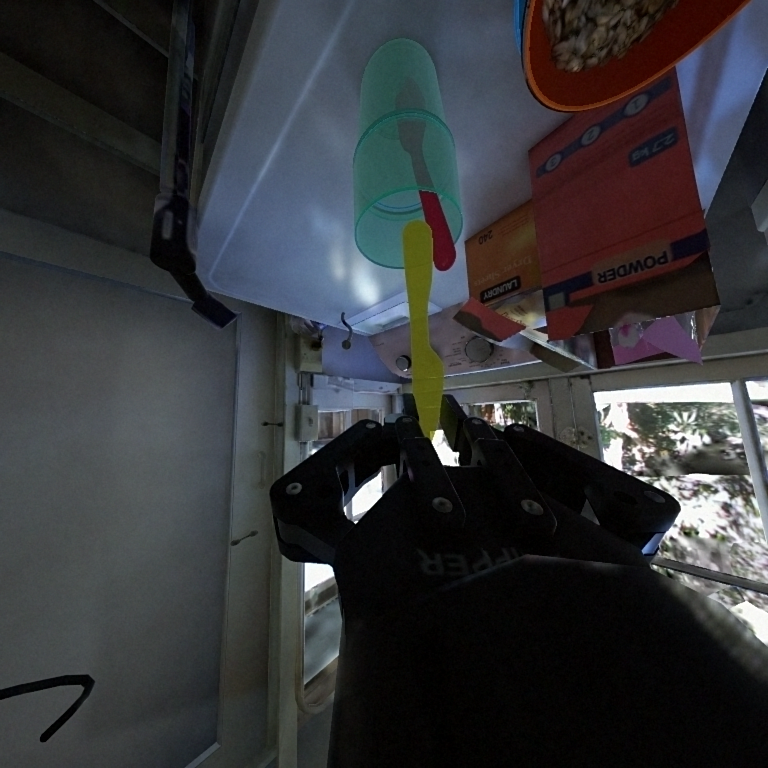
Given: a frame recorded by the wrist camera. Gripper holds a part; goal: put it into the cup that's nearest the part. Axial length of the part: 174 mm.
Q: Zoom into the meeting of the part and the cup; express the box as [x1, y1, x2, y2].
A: [270, 50, 590, 370]
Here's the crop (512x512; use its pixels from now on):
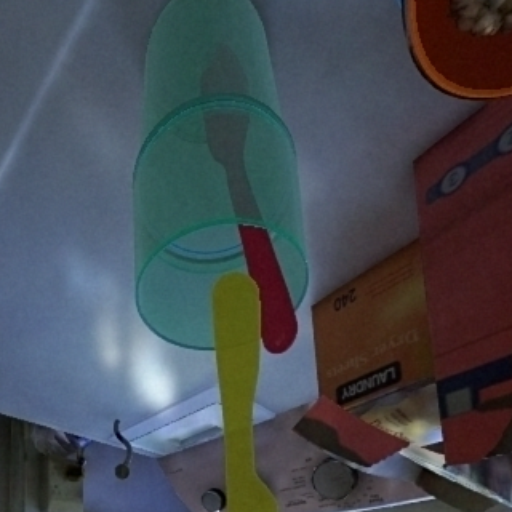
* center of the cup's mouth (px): (220, 299)
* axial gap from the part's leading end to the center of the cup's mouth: 0.3 mm
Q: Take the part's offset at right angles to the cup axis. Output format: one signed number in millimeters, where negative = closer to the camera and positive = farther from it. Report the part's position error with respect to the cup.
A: -15.9
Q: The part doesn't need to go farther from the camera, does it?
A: Yes, it does.
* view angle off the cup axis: 51°
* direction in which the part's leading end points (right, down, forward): [-0.03, -1.00, 0.06]
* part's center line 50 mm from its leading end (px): (238, 379)
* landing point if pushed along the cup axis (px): (234, 272)
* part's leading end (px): (234, 272)
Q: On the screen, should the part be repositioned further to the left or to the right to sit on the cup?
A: It should be repositioned further to the left.
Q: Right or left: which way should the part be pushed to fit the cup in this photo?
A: It should be pushed to the left.
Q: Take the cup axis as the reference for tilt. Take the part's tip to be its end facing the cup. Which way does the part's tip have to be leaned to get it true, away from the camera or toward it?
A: Away
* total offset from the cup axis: 17.4 mm
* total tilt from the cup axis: 5°
